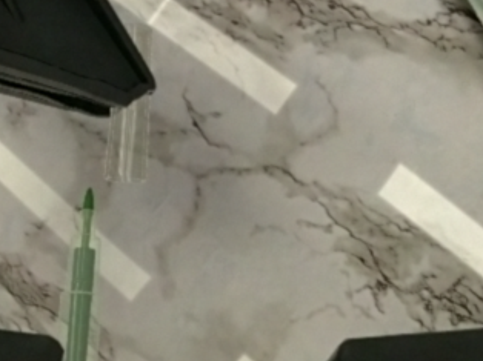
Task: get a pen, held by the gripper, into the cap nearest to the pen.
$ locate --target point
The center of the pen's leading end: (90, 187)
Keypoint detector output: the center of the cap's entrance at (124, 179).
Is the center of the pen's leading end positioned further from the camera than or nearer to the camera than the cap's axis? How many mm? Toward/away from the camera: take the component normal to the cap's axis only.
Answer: Can't tell exactly from this view: somewhere between 6 mm nearer and 5 mm further. A closer look or another angle would help.

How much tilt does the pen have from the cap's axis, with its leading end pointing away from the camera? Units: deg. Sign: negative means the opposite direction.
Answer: 10

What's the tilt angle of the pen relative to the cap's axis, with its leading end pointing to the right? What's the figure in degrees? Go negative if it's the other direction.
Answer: -1

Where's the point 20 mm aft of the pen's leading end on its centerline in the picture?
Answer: (83, 265)

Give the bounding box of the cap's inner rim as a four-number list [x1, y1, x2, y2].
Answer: [108, 177, 142, 182]

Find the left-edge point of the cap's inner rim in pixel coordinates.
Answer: (107, 178)

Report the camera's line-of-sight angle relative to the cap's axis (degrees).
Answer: 81

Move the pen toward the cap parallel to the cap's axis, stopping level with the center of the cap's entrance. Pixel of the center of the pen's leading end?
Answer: (90, 177)
